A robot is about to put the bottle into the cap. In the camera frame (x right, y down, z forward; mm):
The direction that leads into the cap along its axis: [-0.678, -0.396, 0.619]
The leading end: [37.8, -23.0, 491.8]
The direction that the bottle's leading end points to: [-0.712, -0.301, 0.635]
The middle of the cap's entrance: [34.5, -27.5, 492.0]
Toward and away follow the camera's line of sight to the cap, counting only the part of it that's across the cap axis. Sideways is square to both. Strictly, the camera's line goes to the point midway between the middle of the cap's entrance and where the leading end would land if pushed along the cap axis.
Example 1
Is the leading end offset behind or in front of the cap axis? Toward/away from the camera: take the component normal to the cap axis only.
behind

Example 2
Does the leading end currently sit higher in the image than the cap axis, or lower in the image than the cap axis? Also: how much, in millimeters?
lower, 2 mm

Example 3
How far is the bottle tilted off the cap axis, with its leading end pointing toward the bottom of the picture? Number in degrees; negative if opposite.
+6
